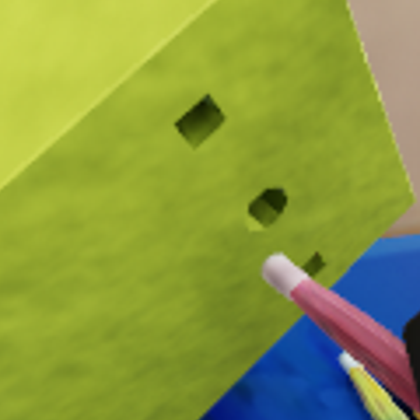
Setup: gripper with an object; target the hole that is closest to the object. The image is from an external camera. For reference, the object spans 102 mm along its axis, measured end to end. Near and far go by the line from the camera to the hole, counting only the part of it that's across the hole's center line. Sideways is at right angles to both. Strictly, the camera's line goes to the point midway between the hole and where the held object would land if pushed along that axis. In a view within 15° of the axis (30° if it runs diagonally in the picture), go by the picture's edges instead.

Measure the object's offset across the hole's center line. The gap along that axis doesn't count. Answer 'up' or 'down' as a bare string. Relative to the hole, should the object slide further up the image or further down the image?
up

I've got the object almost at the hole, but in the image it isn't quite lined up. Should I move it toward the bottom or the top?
top

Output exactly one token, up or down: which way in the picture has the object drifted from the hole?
down

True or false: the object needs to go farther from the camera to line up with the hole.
True

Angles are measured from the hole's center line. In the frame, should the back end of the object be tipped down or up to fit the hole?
down

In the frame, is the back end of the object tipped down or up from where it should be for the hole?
up

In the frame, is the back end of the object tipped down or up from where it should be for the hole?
up

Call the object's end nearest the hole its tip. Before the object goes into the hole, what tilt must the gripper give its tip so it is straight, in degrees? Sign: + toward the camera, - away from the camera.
+3°

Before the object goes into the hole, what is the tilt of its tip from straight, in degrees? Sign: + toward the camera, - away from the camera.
-3°
